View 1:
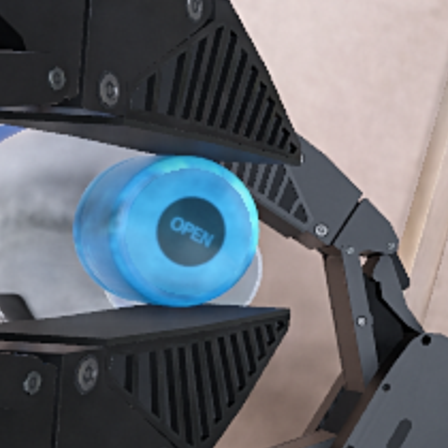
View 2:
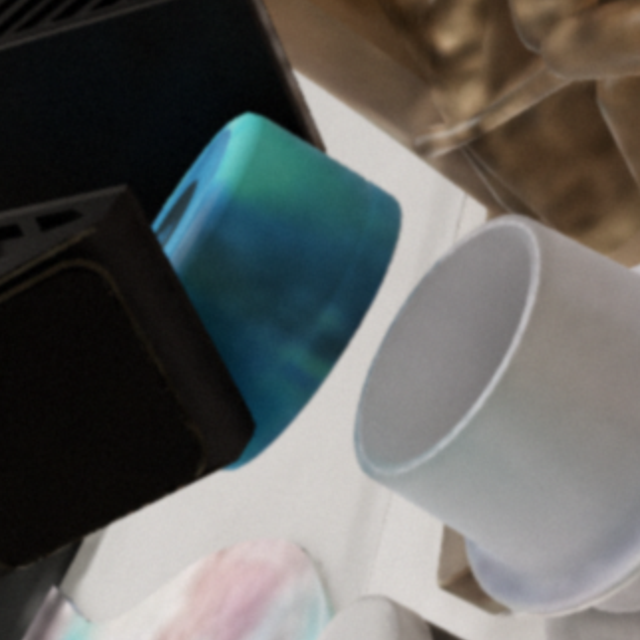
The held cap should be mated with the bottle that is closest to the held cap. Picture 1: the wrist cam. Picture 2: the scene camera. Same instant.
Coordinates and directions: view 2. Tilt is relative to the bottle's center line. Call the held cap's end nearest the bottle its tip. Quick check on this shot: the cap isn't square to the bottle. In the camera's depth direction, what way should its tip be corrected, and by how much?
Away from the camera, 5.3°
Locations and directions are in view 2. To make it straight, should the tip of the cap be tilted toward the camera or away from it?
The tip should be tilted 5.3° away from the camera.
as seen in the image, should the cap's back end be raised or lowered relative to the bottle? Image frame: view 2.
it should be lowered.
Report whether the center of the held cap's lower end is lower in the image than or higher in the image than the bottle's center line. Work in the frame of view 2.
Lower
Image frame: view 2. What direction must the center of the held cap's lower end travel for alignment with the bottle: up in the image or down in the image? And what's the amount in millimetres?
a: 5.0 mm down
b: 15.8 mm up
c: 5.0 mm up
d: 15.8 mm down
c
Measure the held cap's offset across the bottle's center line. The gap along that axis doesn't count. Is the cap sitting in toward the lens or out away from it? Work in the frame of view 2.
out
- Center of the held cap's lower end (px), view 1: (151, 228)
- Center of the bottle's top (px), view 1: (212, 273)
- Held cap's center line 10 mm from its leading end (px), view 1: (174, 230)
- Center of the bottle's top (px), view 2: (442, 346)
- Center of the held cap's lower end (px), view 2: (305, 335)
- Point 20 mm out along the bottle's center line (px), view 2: (237, 232)
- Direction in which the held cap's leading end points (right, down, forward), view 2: [0.85, 0.52, 0.11]
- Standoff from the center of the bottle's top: 4.2 mm
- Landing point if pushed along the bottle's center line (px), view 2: (342, 355)
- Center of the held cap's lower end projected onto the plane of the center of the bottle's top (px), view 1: (142, 225)
